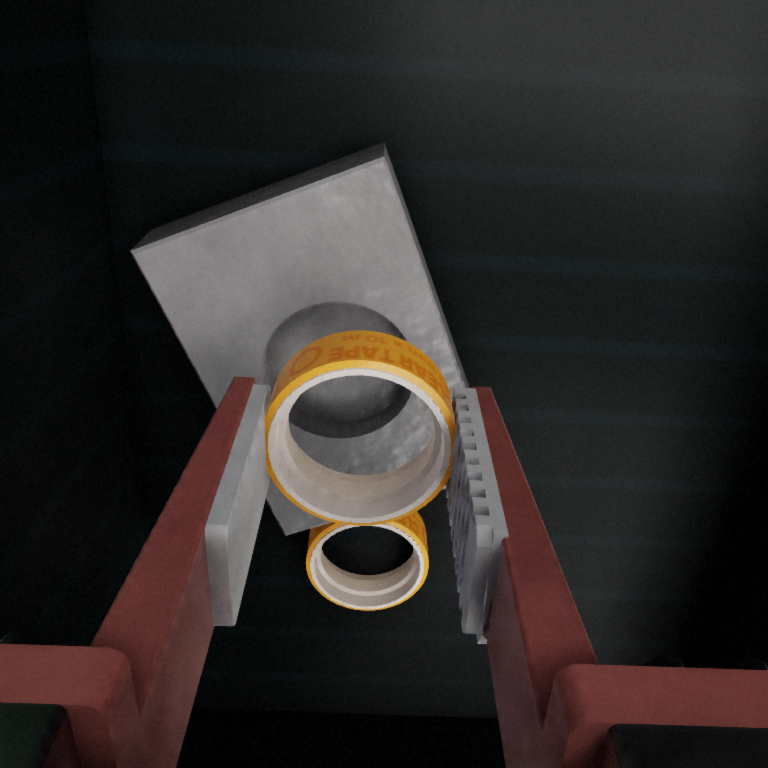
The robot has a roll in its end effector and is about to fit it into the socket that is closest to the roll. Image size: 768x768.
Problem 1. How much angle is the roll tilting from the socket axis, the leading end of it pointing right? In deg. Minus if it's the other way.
0

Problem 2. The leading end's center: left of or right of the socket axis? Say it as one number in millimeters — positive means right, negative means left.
5.5

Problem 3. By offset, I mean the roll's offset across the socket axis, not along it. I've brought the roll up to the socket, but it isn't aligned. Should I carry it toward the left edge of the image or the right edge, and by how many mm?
The left edge, 5.5 mm

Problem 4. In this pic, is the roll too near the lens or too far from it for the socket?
Too near

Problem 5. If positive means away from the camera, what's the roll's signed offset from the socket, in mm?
-8.3 mm

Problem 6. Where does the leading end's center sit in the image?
(361, 411)

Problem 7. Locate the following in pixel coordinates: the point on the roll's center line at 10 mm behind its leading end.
(360, 439)

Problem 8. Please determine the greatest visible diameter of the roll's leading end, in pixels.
180

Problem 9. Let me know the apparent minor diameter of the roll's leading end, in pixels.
155

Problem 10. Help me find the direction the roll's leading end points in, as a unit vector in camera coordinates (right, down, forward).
[0.00, -0.47, 0.88]

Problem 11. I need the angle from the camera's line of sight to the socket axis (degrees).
28

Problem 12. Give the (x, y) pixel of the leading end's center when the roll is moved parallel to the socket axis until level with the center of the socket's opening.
(364, 343)
